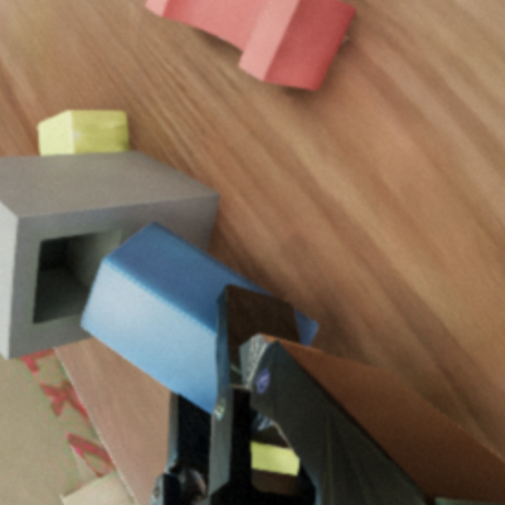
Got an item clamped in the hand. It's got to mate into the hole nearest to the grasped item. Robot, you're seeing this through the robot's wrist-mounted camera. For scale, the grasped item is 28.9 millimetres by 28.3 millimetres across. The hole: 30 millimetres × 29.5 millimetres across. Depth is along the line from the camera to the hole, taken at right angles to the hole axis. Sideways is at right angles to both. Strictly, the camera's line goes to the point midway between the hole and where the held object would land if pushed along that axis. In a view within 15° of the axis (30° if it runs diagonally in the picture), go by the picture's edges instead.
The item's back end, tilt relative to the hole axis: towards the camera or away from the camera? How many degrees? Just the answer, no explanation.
27° away
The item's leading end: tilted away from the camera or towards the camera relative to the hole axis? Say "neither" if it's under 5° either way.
Towards
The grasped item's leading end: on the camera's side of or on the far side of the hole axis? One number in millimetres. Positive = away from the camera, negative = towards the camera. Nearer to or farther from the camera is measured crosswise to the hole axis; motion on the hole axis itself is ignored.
0.1
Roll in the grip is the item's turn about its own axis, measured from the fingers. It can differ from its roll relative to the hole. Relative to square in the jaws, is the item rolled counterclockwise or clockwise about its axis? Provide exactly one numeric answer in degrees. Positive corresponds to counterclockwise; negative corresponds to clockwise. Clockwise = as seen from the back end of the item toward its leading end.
2
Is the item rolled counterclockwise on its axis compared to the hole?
Yes
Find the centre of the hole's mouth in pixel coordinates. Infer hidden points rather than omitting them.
(77, 276)
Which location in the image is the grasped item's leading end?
(116, 271)
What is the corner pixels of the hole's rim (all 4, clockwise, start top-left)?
(40, 240), (122, 228), (109, 306), (32, 324)
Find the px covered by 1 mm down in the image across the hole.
3.1
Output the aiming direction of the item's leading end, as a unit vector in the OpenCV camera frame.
[-0.82, -0.51, 0.25]
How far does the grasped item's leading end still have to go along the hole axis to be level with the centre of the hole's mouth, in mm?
11.3 mm
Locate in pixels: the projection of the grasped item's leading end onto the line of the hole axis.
(97, 293)
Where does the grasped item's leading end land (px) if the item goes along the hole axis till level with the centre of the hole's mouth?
(95, 255)
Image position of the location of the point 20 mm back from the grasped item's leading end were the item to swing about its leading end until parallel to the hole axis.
(157, 303)
